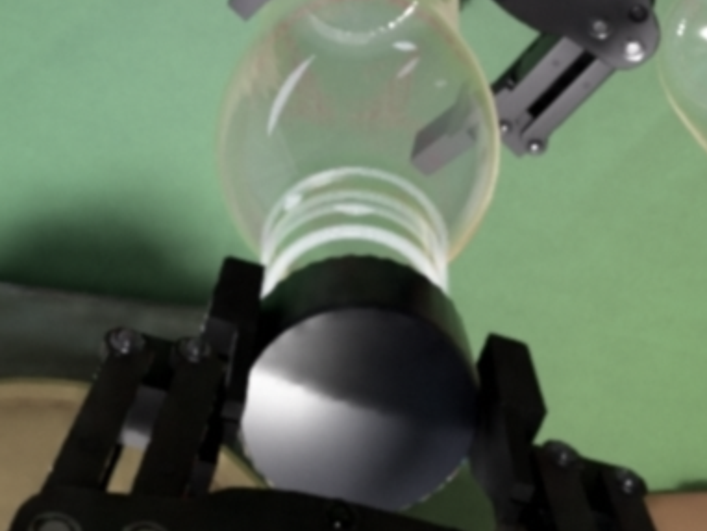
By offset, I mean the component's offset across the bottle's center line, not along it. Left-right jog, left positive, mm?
0.6 mm
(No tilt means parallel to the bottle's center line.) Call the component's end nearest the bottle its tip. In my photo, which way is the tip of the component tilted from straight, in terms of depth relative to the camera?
Away from the camera
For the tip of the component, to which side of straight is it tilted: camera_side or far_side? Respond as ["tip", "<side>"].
["tip", "far_side"]
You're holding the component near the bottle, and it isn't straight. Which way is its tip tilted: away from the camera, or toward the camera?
away
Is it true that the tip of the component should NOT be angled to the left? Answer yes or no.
yes
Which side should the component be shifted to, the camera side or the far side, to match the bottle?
The camera side, 6.1 mm.
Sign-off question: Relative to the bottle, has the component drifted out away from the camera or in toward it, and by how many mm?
Out away from the camera, 6.1 mm
